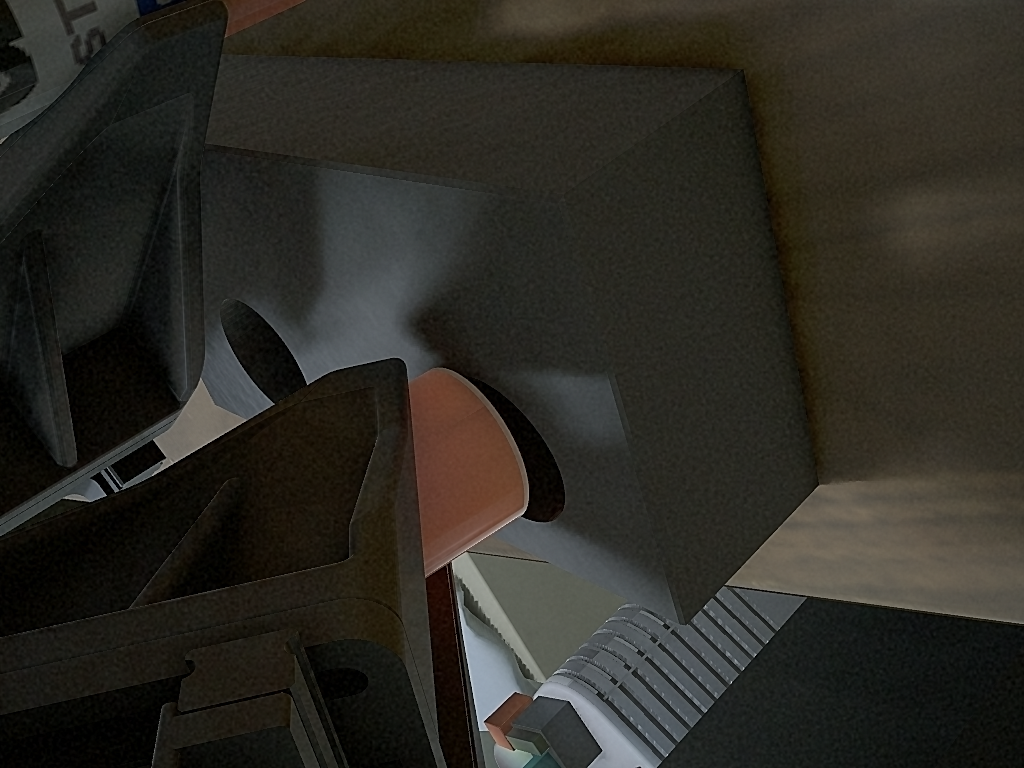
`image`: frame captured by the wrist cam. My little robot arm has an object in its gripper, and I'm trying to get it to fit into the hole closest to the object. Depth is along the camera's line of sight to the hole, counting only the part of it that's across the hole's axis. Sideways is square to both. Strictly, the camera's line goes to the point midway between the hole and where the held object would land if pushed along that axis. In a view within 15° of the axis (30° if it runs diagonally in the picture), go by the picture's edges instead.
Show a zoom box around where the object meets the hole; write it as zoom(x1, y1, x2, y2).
zoom(340, 320, 610, 590)
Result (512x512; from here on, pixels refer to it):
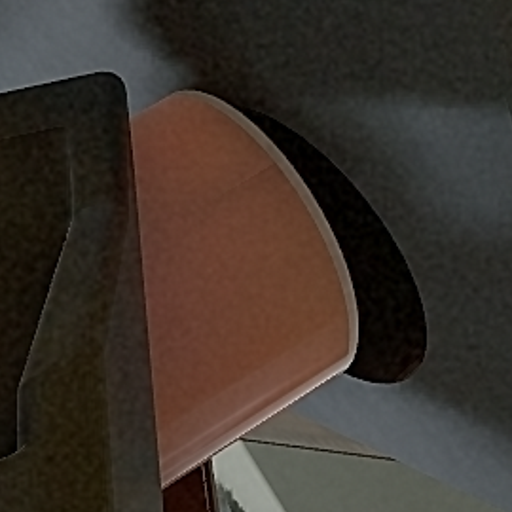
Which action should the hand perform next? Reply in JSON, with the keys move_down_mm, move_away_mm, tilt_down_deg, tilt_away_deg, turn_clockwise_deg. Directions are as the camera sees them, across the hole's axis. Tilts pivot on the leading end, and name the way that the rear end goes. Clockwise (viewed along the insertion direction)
{"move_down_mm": 3.2, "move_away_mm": -1.5, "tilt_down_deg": 7, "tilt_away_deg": -1, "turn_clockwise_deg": 0}
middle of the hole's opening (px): (299, 246)
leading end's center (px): (253, 235)
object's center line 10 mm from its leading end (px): (158, 293)
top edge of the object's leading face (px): (165, 99)
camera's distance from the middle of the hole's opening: 18.1 cm
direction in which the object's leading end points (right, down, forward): [0.76, -0.45, 0.47]
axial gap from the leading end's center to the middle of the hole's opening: 1.9 mm
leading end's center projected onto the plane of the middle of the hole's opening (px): (269, 222)
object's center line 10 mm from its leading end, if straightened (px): (167, 304)
